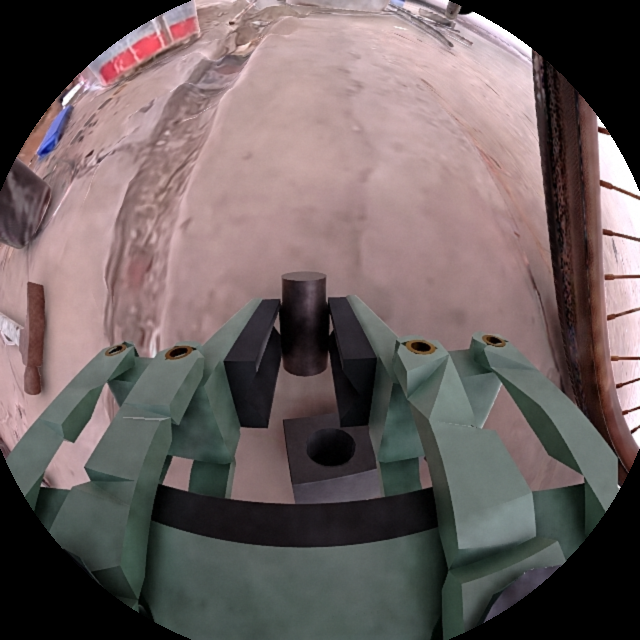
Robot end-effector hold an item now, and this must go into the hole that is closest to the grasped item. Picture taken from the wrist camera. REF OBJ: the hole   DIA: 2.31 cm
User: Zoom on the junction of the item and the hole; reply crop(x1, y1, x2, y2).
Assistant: crop(190, 240, 530, 580)
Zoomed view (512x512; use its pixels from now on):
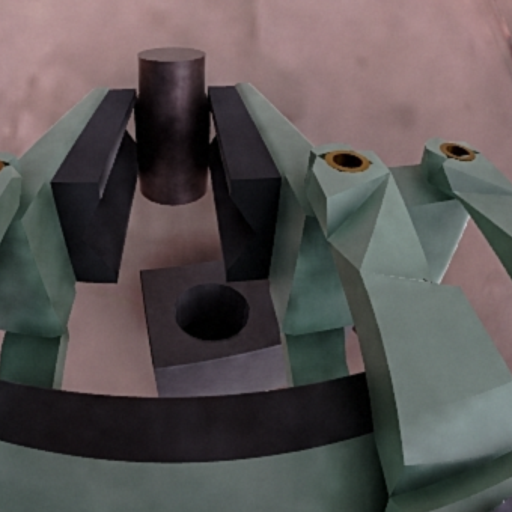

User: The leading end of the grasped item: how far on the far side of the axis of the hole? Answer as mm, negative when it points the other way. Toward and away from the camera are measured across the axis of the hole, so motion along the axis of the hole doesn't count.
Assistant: 17.2

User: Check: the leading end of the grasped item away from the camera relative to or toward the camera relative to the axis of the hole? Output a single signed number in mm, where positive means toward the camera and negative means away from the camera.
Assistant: -17.2
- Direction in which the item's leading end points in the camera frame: [-0.01, 0.92, 0.38]
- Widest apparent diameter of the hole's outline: 76 px
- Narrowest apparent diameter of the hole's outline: 57 px

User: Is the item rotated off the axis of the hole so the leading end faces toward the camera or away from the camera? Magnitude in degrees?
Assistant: 1 degree away

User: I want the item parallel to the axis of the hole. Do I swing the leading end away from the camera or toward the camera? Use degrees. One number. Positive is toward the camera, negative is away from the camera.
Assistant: 1
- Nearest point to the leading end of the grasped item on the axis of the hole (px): (215, 221)
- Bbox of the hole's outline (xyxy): [173, 283, 249, 340]

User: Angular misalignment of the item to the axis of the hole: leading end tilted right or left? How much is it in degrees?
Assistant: 0 degrees

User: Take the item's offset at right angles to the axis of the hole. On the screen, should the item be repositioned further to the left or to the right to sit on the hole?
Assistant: It should be repositioned further to the right.

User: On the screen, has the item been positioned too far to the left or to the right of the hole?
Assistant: It has been positioned too far to the left.
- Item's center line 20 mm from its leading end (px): (172, 121)
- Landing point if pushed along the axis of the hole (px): (177, 271)
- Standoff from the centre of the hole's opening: 35.2 mm
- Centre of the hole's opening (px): (211, 310)
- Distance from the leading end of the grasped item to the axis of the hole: 20.5 mm
